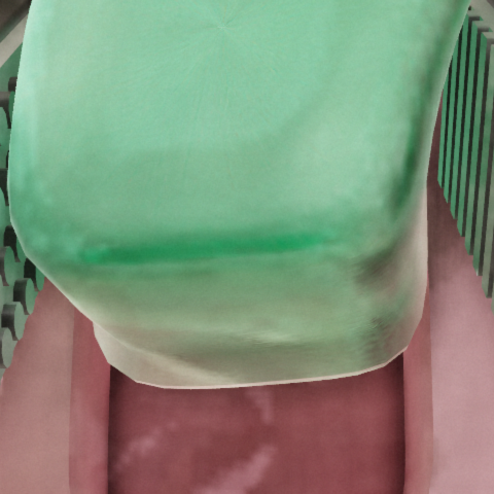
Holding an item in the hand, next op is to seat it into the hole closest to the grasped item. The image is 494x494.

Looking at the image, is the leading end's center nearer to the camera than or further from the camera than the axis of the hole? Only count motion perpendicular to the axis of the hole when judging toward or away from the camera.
further
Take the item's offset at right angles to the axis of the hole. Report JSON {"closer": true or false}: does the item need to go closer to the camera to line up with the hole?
{"closer": true}
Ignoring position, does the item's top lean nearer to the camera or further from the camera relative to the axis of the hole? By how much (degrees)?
3° nearer
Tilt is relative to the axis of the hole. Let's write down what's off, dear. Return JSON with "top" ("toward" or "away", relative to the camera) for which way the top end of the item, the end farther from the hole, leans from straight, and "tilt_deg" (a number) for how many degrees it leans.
{"top": "toward", "tilt_deg": 3}
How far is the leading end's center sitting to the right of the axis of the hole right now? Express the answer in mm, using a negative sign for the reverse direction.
2.4
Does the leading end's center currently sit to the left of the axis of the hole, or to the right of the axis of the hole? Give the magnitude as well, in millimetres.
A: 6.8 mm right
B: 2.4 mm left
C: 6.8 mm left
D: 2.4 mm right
D
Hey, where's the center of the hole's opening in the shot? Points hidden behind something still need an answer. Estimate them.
(253, 352)
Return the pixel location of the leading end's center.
(260, 195)
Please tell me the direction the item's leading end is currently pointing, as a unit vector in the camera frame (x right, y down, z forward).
[-0.01, 0.27, 0.96]
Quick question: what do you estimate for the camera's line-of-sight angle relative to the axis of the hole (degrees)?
12
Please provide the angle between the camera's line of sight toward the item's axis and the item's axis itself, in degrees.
19
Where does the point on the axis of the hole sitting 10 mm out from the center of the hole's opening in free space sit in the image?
(251, 333)
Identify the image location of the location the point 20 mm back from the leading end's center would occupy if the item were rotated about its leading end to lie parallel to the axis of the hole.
(257, 122)
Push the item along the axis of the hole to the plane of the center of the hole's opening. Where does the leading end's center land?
(261, 214)
